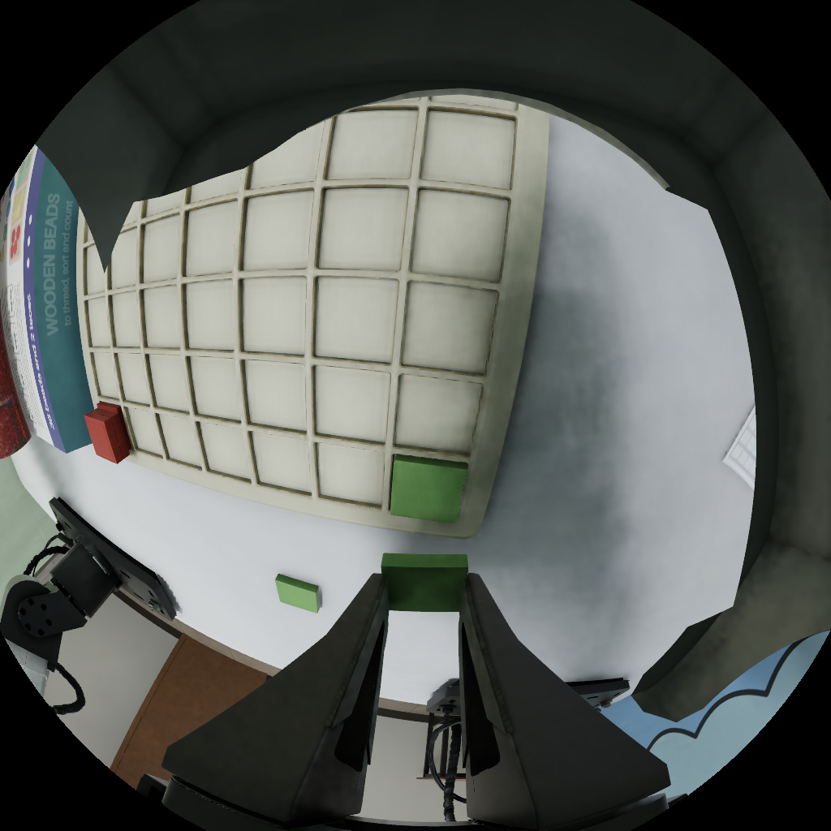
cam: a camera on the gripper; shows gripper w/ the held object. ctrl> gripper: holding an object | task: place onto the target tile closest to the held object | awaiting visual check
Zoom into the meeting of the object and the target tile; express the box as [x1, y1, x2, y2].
[300, 370, 550, 620]
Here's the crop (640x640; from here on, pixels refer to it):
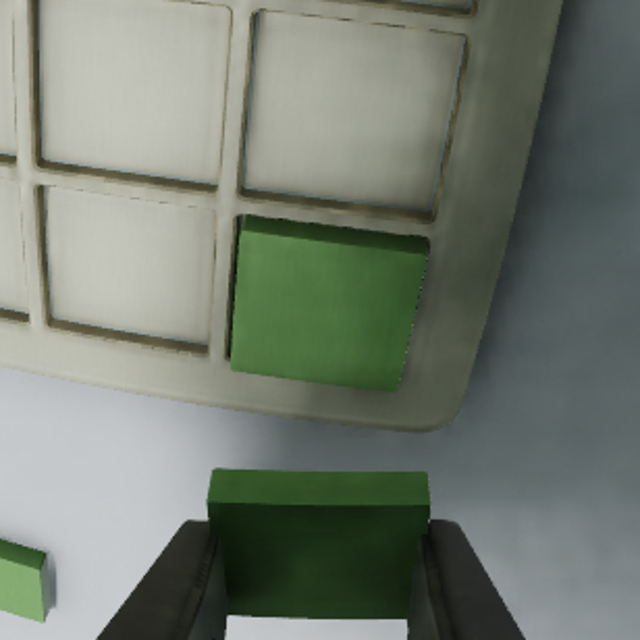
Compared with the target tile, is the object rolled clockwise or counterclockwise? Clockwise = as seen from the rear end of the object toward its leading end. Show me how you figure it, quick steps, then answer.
Across its leading end, its midline runs from (219, 530) to (419, 534)
Matched to the target tile, that would run from (218, 524) to (418, 540)
So it's rolled about 6° counterclockwise
Answer: counterclockwise
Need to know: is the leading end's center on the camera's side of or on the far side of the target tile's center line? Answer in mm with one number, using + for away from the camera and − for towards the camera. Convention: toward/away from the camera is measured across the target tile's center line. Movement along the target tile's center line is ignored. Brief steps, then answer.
Leading end at (319, 534), target tile at (323, 317)
Gap along the axis ≈ 26.6 mm
Pushed straight on, it lands at (333, 394)
Its miss has a component of 75.2 px away from the camera
Scale that way ≈ 5.22 px/mm
Offset = 75.2 / 5.22 = 14.4 mm
Answer: 14.4
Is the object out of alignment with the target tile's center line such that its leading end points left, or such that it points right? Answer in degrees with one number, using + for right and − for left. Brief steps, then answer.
Leading end at (319, 534)
10 mm back along its center line: (317, 599)
If it were straight, that would be at (312, 599)
The difference has a component of 4.6 px right
At about 8.61 px/mm, that's 4.6 / 8.61 = 0.5 mm
Its rear end leans asin(0.5 / 10) = 3° that way, so its leading end points left
Answer: -3
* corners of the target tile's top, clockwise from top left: (238, 229), (429, 254), (398, 394), (228, 371)
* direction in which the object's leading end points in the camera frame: [0.05, -0.40, 0.91]
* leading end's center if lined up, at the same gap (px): (306, 457)
